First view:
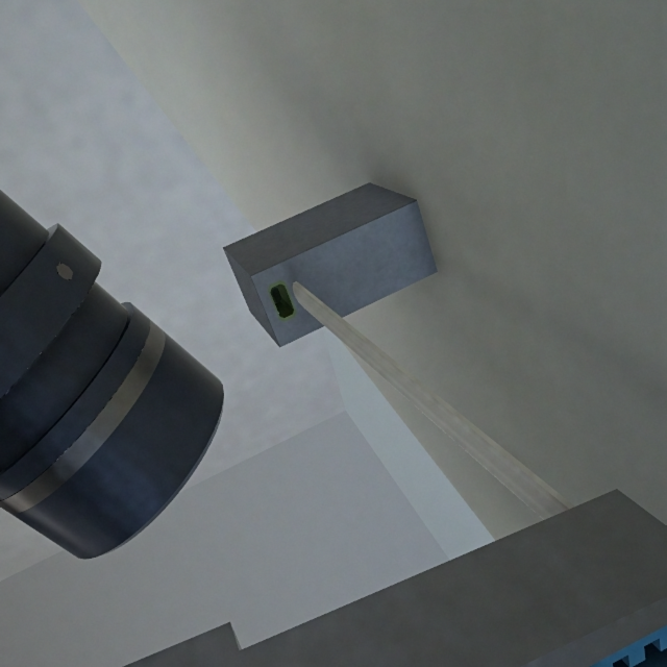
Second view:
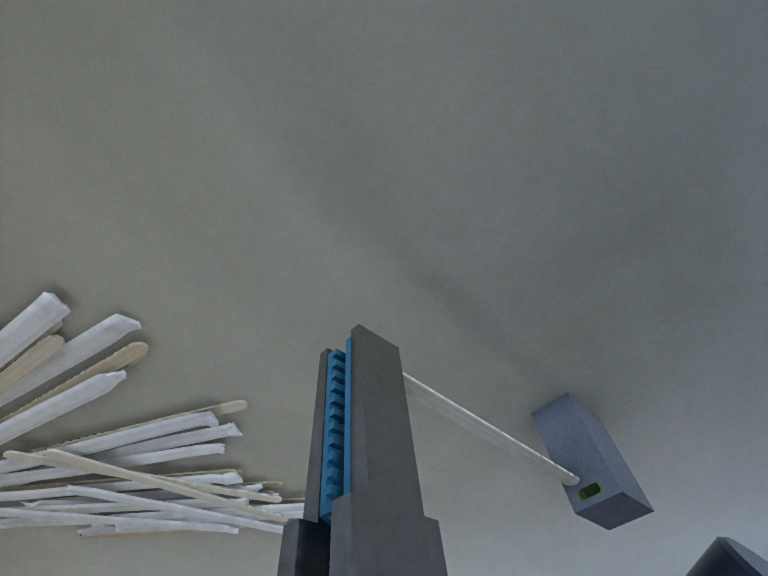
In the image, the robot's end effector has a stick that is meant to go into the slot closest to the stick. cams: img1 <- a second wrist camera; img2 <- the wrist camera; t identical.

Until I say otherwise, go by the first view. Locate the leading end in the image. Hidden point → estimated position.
[295, 290]
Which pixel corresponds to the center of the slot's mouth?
[282, 301]
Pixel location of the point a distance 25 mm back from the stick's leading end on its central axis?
[327, 317]
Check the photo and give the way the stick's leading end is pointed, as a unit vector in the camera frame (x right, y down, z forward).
[-0.36, -0.32, 0.88]
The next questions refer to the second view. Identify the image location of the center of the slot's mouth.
[589, 491]
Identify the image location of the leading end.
[574, 482]
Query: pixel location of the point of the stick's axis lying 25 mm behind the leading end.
[546, 466]
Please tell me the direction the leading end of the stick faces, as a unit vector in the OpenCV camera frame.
[0.71, 0.51, 0.48]
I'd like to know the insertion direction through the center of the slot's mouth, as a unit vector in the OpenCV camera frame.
[0.71, 0.50, 0.49]
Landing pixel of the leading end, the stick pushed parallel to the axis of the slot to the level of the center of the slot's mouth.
[579, 485]
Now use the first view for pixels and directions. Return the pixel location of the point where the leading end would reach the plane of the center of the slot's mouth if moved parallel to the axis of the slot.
[290, 286]
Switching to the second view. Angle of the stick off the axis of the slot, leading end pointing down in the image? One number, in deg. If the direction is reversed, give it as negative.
1
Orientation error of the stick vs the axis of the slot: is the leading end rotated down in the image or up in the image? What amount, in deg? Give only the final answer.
1° down
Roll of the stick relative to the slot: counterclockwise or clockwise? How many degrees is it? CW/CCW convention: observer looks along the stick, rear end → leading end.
4° clockwise
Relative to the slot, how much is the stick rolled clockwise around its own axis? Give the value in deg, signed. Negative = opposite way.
4
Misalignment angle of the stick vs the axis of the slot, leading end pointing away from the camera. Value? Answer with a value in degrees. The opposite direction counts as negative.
-1
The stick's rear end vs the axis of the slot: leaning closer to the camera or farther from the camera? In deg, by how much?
1° farther
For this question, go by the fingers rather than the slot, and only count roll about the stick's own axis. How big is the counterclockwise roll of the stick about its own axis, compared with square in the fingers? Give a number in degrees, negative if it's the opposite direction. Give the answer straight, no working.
1
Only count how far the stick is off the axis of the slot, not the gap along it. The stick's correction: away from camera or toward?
Toward the camera.
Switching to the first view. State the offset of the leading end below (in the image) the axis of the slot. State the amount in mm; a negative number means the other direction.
-4.2
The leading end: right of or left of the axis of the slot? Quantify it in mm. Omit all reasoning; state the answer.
2.7 mm right
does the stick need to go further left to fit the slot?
yes
